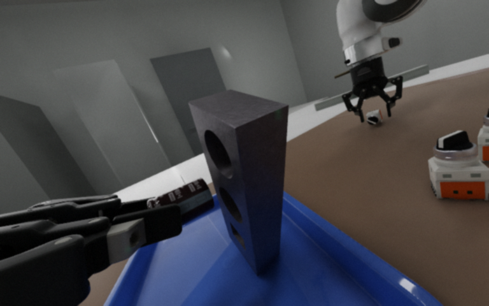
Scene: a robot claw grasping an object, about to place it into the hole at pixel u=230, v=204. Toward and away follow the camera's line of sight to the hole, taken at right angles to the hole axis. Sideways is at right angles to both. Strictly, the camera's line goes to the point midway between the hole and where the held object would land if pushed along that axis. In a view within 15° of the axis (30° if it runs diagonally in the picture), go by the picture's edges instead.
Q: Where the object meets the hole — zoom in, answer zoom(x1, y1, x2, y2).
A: zoom(140, 160, 260, 280)
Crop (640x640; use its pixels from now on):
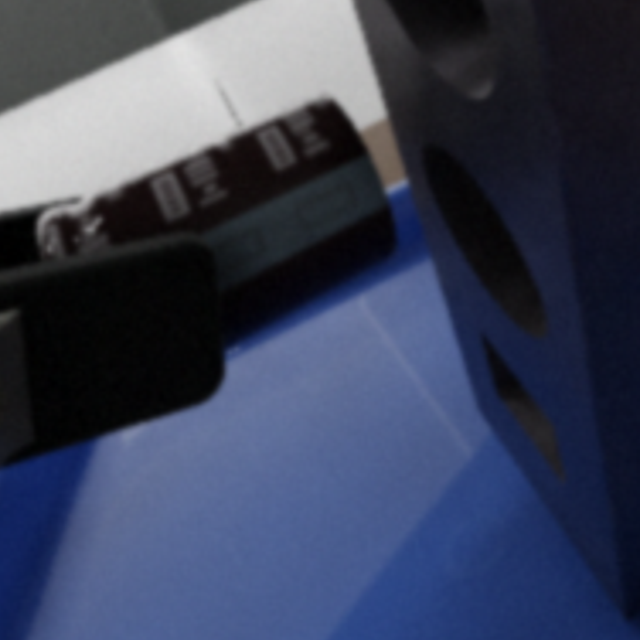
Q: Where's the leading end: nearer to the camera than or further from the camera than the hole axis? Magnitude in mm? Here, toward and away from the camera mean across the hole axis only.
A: Hard to tell from this view: somewhere between 8 mm further and 18 mm further. A closer look or another angle would help.
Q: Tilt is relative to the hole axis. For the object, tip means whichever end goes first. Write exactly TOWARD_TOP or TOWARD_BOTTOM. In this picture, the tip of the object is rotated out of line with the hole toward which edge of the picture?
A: TOWARD_BOTTOM
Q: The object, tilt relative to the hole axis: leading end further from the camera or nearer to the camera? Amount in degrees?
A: Further, 3°
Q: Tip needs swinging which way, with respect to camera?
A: Toward the camera.
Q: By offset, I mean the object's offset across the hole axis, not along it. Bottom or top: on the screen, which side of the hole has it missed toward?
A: top
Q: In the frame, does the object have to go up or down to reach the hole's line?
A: It has to go down in the frame.
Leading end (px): [358, 172]
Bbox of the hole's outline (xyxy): [423, 143, 547, 338]
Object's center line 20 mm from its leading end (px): [240, 231]
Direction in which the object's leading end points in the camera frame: [0.81, -0.34, 0.48]
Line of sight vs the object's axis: 79°
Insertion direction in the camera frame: [0.79, -0.42, 0.45]
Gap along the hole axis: 10 mm
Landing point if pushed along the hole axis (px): [409, 142]
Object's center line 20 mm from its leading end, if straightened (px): [244, 240]
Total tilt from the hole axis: 5°
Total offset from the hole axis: 22 mm
